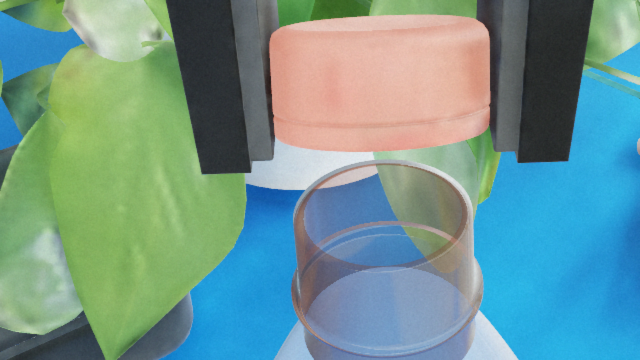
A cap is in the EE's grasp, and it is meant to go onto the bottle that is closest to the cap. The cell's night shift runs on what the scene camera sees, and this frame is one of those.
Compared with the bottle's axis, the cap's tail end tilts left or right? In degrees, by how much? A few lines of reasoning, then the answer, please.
Lower end at (381, 131)
10 mm back along its center line: (378, 59)
If it were straight, that would be at (377, 70)
The difference has a component of 1.1 px right
At about 7.48 px/mm, that's 1.1 / 7.48 = 0.1 mm
Its tail end leans asin(0.1 / 10) = 1° that way, so its lower end points left
So: Right, 1°

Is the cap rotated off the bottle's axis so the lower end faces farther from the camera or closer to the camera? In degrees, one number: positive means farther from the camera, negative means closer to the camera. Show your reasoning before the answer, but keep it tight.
If it were straight, the cap would be seen about 55° from end-on
It's seen about 80° from end-on
Its tail end leans 80 - 55 = 25° farther from the camera, so its lower end points closer to the camera
So: -25

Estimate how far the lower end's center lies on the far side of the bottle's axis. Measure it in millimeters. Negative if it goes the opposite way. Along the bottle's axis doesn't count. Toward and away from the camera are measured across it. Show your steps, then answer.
Lower end at (381, 131), bottle at (382, 212)
Gap along the axis ≈ 10.9 mm
Pushed straight on, it lands at (384, 193)
Its miss has a component of 19.0 px farther from the camera
Scale that way ≈ 4.43 px/mm
Offset = 19.0 / 4.43 = 4.3 mm
So: +4.3
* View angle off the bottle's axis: 50°
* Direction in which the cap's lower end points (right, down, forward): [0.05, 0.97, 0.22]
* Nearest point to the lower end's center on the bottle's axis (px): (379, 150)
